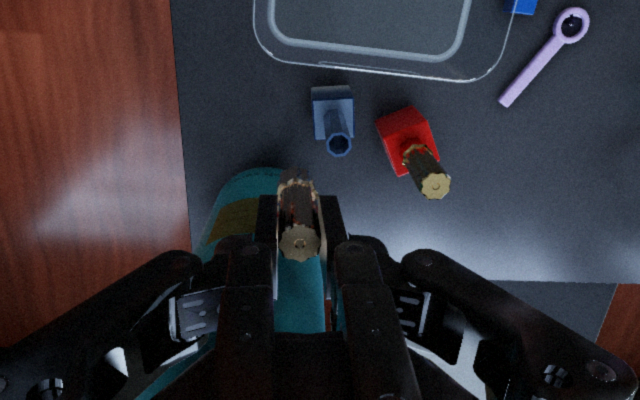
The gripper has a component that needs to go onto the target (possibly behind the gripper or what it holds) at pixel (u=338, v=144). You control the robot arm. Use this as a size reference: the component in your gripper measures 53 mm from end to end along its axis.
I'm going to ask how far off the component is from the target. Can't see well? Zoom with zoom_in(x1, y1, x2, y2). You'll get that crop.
zoom_in(230, 80, 410, 260)
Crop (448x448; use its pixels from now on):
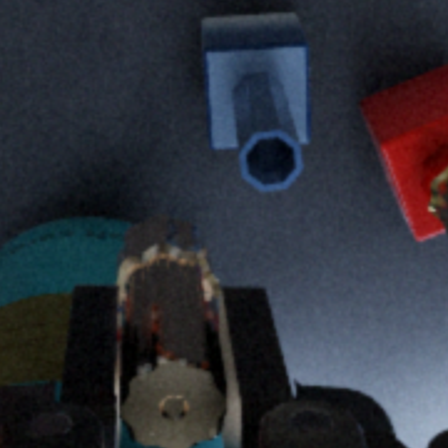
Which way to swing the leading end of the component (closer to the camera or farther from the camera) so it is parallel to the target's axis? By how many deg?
1° farther
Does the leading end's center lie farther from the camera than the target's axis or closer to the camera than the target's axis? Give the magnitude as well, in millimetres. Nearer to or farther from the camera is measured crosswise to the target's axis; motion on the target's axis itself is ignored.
7 mm farther
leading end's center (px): (163, 256)
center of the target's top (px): (270, 161)
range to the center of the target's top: 22.8 cm
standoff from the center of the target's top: 29 mm
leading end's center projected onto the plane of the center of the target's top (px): (166, 202)
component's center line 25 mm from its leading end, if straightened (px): (159, 316)
